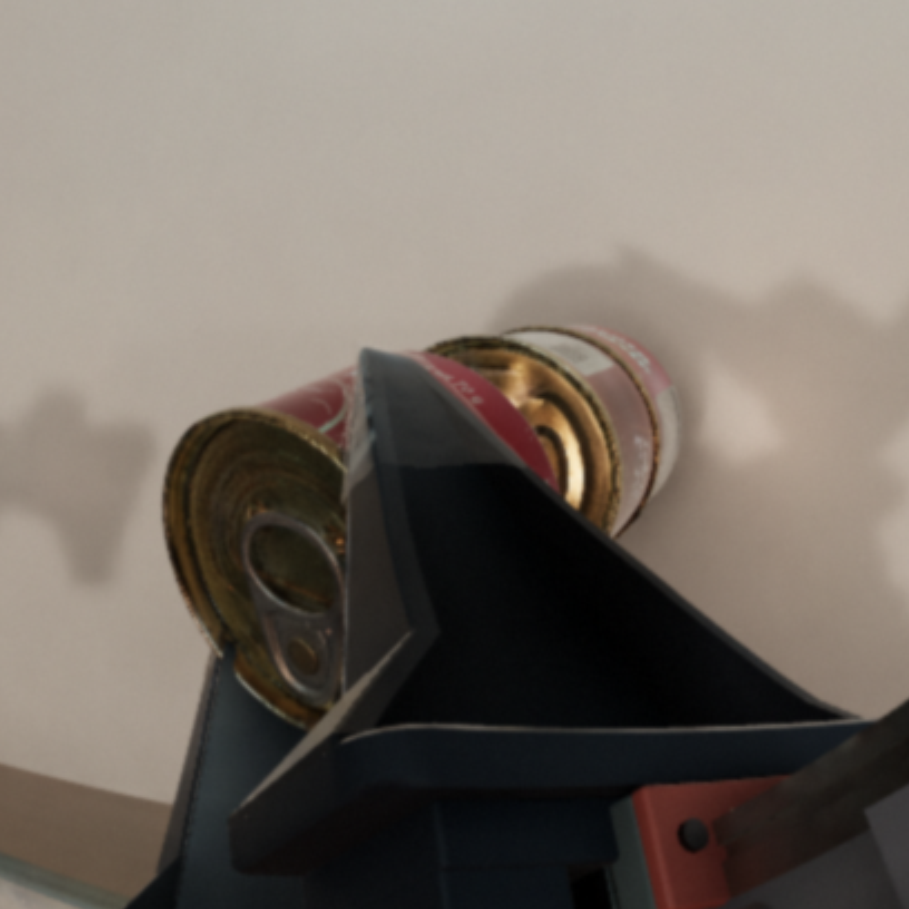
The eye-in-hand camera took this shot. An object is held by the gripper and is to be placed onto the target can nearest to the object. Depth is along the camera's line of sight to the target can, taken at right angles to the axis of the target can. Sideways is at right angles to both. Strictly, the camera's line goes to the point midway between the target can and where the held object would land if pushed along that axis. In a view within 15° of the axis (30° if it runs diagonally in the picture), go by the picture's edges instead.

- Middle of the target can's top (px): (482, 476)
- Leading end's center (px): (439, 494)
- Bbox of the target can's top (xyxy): [358, 334, 619, 611]
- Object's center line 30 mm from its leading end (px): (322, 565)
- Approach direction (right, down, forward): [0.47, 0.01, 0.88]
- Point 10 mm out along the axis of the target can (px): (462, 486)
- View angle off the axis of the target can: 23.9°
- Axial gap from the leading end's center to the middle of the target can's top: 19.6 mm
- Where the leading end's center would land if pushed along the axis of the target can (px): (481, 474)
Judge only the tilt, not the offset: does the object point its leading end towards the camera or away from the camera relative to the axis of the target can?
Towards
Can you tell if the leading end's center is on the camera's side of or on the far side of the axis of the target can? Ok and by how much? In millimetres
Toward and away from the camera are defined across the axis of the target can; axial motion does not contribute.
0.0 mm
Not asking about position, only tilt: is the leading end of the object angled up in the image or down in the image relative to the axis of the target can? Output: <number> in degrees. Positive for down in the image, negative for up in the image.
-4.1
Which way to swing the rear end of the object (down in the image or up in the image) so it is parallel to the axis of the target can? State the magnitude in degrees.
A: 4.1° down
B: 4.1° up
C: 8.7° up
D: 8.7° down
B
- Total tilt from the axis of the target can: 17.8°
